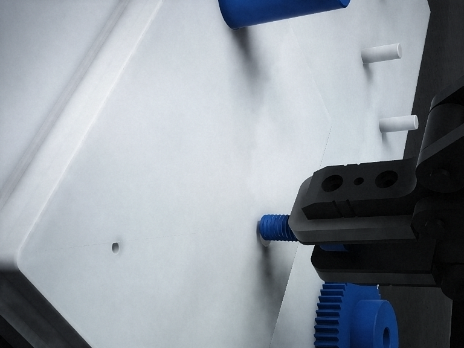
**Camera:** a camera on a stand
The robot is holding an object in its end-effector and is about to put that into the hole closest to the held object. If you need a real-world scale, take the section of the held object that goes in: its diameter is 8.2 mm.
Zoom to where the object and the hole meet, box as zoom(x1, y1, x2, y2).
zoom(220, 190, 320, 290)
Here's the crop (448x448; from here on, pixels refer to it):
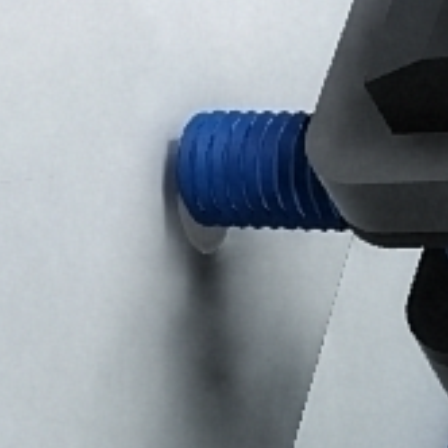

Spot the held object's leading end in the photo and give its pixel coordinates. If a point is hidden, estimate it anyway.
(204, 168)

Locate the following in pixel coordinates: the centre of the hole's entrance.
(206, 188)

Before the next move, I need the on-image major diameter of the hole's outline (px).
126 px

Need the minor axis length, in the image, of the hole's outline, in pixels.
55 px

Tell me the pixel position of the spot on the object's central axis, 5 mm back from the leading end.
(267, 169)

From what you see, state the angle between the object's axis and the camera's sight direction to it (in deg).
61 degrees

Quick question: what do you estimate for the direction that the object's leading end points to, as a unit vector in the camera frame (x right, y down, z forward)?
[-0.86, 0.01, 0.52]

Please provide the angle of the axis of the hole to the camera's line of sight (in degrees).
64 degrees

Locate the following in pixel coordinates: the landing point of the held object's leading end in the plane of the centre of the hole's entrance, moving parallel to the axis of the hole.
(183, 169)

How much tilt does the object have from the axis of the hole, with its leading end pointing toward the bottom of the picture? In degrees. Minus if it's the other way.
-4

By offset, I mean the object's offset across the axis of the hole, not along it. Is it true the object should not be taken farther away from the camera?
No

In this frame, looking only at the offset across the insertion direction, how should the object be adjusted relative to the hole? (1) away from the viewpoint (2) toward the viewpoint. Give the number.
1

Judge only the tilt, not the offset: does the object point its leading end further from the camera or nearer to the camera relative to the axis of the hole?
Further
